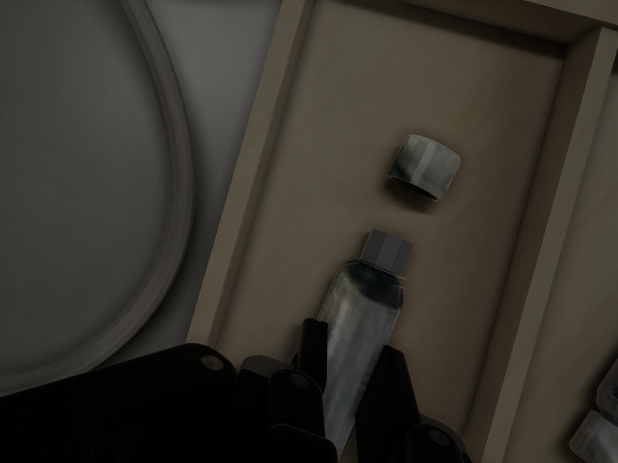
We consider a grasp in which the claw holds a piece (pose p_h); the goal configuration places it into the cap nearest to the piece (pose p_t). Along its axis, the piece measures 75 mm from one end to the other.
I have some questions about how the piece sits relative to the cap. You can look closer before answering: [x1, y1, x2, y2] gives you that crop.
[270, 163, 570, 463]
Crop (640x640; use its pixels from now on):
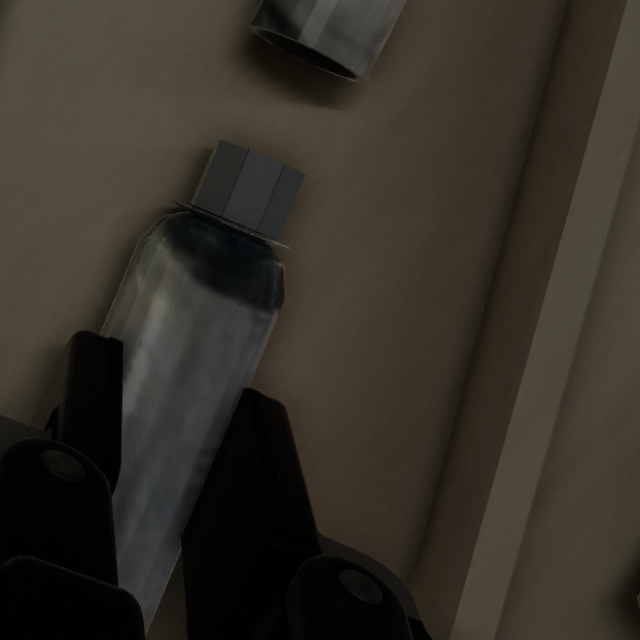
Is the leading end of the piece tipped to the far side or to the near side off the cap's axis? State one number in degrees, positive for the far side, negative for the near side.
0
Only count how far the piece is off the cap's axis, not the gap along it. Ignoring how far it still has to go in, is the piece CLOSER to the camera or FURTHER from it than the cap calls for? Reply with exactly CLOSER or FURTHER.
FURTHER
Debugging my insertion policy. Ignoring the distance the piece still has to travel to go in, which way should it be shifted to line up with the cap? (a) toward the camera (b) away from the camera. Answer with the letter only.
a
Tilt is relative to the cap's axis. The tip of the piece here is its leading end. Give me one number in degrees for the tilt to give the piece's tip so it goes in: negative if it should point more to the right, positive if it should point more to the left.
-4°
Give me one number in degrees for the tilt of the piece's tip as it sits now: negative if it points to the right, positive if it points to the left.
+4°
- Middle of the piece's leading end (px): (260, 156)
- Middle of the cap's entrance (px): (306, 54)
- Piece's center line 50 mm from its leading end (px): (122, 490)
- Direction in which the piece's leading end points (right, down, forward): [0.38, -0.92, -0.01]
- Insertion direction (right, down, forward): [0.45, -0.89, -0.02]
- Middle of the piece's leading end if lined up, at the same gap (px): (256, 153)
